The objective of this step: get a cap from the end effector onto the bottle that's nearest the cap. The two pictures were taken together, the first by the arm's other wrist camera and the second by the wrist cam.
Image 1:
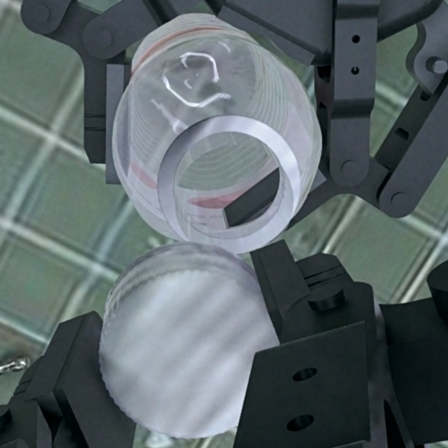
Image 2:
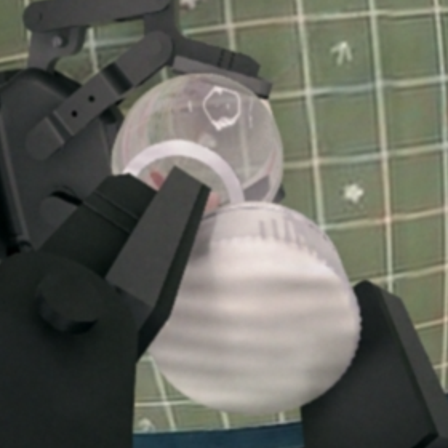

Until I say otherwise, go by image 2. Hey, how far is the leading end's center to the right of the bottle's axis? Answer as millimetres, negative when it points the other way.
17.5
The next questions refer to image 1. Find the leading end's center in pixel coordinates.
(188, 320)
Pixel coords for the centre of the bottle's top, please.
(229, 186)
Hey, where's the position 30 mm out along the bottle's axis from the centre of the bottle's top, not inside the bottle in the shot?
(240, 225)
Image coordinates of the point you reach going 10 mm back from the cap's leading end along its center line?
(190, 344)
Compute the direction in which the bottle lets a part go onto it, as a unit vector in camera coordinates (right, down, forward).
[-0.03, -0.29, 0.96]
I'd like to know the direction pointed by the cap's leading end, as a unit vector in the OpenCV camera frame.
[-0.03, -0.28, 0.96]
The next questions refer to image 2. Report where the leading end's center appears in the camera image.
(251, 288)
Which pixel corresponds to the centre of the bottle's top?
(179, 205)
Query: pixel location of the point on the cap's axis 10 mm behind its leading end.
(252, 318)
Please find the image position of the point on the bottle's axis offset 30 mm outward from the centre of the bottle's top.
(160, 252)
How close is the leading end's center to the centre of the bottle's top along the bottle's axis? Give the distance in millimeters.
43.6 mm
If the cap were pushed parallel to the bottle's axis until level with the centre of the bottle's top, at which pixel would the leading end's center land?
(249, 207)
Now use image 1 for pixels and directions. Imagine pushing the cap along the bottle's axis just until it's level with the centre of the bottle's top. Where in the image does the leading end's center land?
(183, 245)
